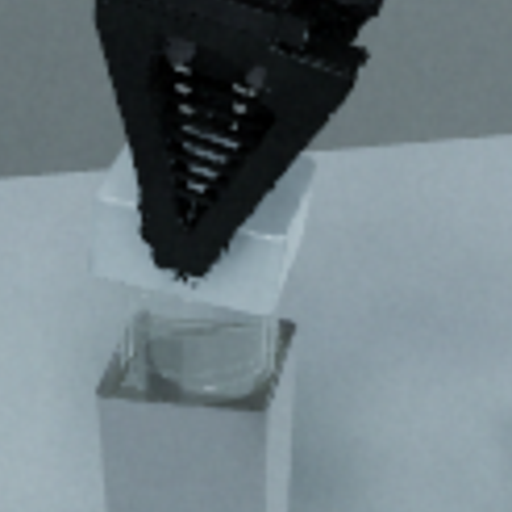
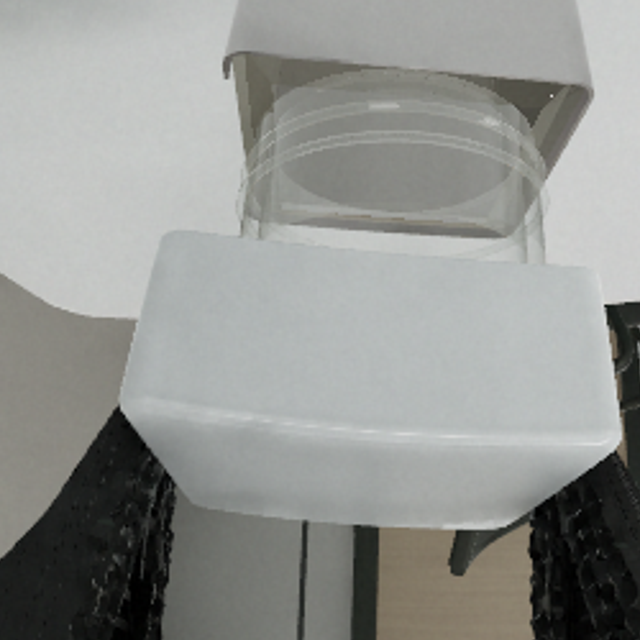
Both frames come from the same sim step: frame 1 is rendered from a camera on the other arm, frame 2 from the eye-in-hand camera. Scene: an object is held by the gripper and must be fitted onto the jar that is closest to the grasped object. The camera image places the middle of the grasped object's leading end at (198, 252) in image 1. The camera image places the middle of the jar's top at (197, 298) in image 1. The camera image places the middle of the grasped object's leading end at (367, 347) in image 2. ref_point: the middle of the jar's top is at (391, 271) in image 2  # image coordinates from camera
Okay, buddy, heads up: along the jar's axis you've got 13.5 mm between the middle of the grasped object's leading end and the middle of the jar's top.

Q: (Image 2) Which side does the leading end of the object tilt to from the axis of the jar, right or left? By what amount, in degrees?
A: 1° right
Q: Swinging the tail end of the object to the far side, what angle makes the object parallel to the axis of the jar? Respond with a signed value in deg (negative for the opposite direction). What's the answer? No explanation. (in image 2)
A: 9
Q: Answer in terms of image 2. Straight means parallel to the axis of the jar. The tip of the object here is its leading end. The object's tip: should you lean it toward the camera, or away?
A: toward
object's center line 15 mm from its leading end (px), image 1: (205, 205)
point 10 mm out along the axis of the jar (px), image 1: (197, 268)
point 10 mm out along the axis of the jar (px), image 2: (389, 328)
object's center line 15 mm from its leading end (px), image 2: (362, 435)
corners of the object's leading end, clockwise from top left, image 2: (154, 224), (609, 266), (502, 414), (207, 390)
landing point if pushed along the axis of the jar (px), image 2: (370, 271)
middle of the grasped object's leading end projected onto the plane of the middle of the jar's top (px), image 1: (199, 293)
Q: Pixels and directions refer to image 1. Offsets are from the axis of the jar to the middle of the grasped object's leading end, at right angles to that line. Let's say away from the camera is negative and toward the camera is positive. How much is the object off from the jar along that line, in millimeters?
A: -3.4 mm
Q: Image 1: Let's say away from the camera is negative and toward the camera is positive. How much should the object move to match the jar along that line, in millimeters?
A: +3.4 mm
